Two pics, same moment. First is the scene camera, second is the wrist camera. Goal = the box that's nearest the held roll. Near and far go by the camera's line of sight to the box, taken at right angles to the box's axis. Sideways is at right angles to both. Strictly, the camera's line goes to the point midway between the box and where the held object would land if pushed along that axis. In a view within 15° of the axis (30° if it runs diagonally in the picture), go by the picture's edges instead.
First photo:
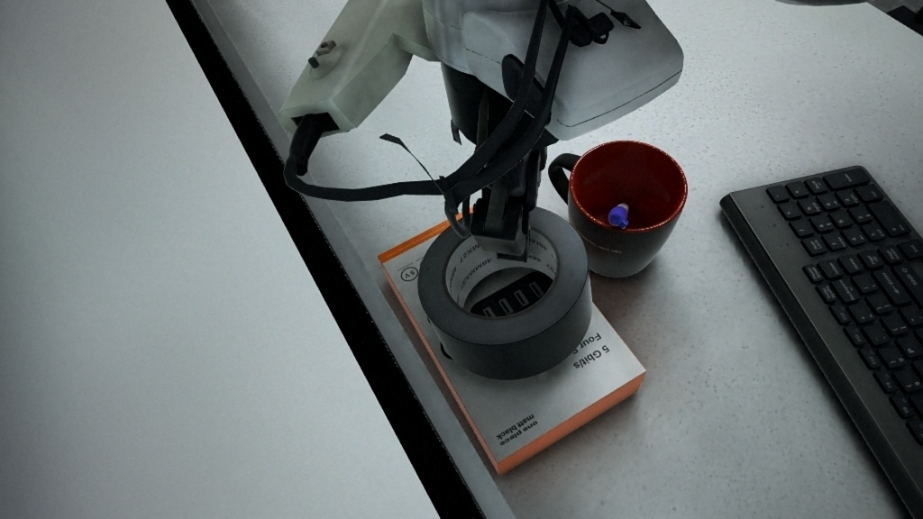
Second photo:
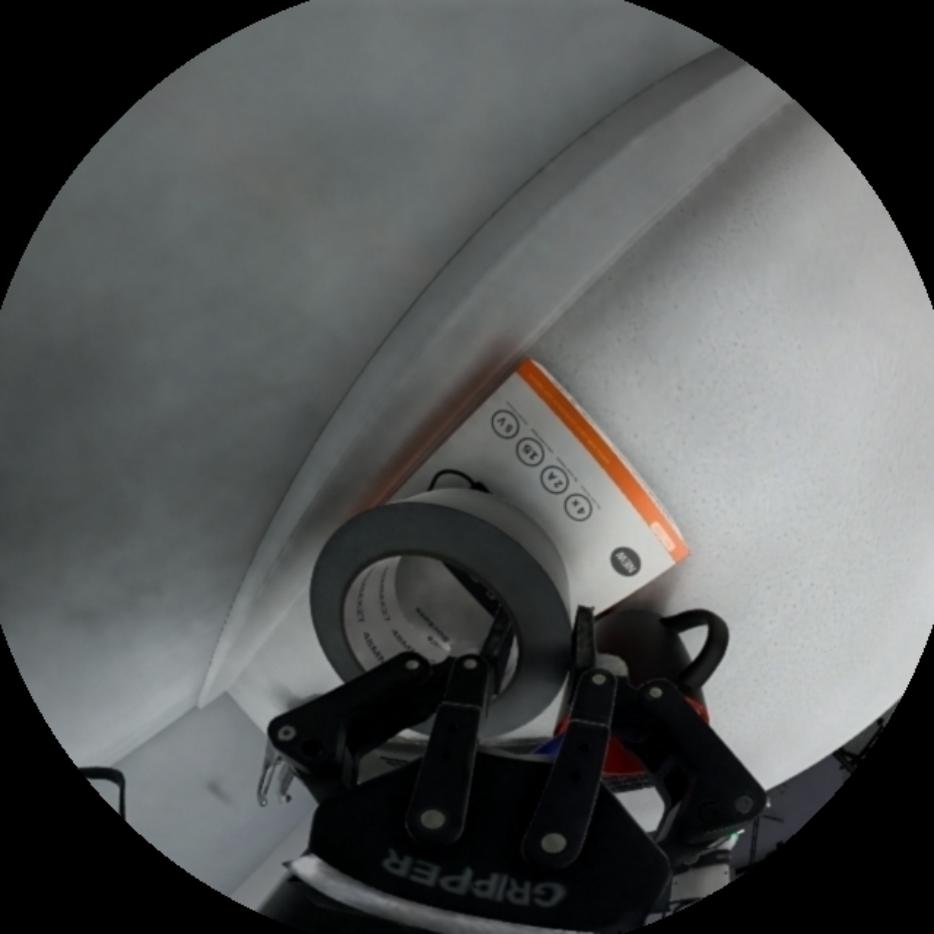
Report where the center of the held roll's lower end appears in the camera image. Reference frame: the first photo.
[512, 308]
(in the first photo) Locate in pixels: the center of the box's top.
[501, 308]
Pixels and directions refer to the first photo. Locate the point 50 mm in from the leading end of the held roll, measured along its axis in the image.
[499, 268]
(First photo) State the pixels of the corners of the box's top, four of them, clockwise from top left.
[376, 255], [505, 188], [648, 371], [496, 463]
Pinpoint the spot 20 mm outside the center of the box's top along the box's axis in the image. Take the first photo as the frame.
[500, 297]
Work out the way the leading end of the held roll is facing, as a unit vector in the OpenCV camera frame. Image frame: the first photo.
[0.23, 0.60, 0.77]
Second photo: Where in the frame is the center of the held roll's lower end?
[458, 595]
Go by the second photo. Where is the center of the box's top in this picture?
[476, 568]
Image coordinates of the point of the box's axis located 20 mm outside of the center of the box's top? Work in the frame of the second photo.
[463, 587]
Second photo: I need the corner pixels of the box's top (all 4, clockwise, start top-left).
[529, 355], [691, 553], [442, 687], [328, 563]
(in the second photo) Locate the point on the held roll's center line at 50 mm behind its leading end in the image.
[423, 642]
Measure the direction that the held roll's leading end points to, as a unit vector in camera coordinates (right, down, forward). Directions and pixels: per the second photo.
[0.26, -0.05, 0.96]
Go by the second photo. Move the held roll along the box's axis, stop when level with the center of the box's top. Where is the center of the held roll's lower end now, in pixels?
[468, 582]
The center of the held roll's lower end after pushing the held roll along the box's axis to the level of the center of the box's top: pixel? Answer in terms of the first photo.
[512, 316]
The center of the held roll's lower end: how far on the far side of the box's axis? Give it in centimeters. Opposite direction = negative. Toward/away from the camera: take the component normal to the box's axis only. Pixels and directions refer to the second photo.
1.08
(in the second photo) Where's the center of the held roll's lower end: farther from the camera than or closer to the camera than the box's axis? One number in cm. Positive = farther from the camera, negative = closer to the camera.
1.08
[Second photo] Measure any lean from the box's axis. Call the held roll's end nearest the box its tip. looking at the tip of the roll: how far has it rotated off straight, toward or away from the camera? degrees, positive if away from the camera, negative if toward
+11°
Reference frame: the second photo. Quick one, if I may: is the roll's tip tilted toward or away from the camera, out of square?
Away
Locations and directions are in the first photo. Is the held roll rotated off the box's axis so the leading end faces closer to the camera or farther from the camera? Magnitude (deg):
closer, 7°
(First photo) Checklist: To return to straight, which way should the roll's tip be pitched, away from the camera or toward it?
The tip should be pitched 7° away from the camera.
